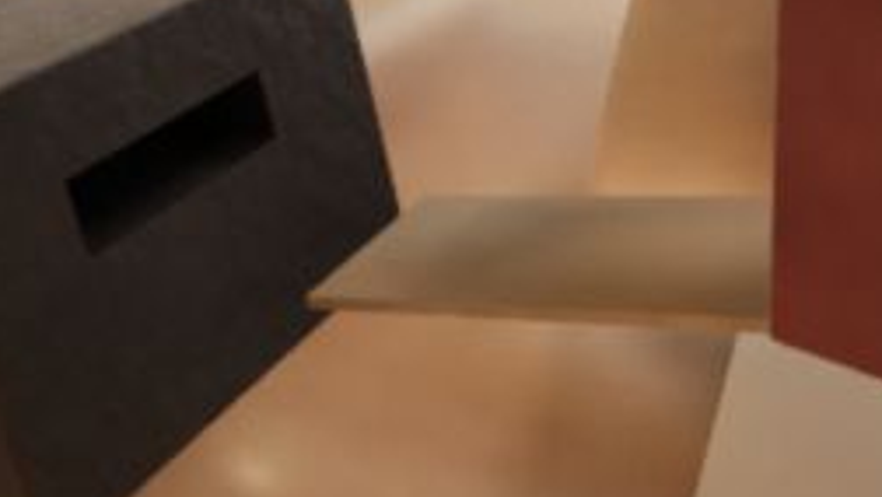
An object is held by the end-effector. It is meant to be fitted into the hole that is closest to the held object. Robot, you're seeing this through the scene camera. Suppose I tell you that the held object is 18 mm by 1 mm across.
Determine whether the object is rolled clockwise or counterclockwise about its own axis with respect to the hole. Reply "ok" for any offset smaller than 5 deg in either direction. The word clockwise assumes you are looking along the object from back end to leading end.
ok
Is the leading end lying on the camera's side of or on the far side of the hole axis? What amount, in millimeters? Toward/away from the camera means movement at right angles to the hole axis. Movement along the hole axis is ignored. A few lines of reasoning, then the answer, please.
Leading end at (371, 247), hole at (181, 156)
Gap along the axis ≈ 12.8 mm
Pushed straight in, it lands at (243, 244)
Its miss has a component of 64.9 px away from the camera
Scale that way ≈ 8.23 px/mm
Offset = 64.9 / 8.23 = 7.9 mm
Answer: 7.9 mm to the far side
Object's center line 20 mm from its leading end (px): (600, 253)
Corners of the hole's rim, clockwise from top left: (64, 181), (258, 69), (275, 136), (89, 259)
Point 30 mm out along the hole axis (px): (516, 152)
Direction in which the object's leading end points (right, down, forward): [-0.89, 0.03, 0.46]
